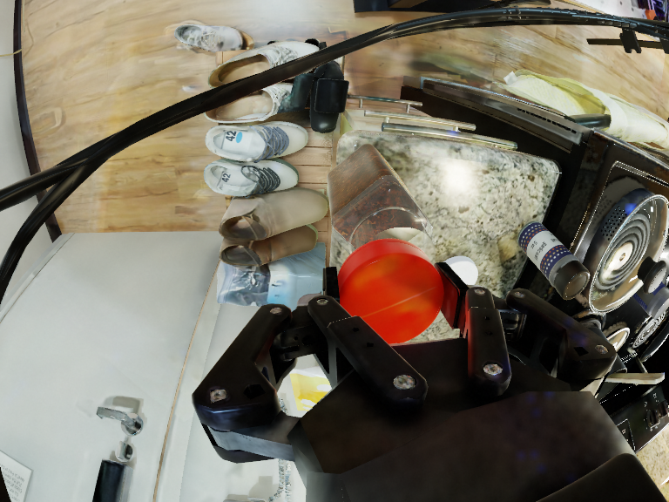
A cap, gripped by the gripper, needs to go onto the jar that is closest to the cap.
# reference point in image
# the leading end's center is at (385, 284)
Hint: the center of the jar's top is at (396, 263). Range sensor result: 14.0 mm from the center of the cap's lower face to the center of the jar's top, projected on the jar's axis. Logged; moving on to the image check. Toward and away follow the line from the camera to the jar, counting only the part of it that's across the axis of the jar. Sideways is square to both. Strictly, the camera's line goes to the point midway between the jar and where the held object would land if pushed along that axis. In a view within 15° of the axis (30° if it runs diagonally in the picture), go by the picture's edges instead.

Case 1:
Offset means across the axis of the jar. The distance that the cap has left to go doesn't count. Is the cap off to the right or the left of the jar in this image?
The left

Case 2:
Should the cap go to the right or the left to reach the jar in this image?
The right

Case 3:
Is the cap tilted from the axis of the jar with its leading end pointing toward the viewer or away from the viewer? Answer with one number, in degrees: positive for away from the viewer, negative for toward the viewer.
+13

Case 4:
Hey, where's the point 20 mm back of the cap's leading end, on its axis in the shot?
(392, 302)

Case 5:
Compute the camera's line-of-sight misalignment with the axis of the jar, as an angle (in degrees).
40 degrees

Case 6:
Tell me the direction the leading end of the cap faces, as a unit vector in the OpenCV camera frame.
[-0.03, -0.37, 0.93]

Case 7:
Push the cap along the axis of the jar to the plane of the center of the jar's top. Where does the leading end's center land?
(381, 268)

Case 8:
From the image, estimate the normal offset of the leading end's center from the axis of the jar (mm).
9.6 mm
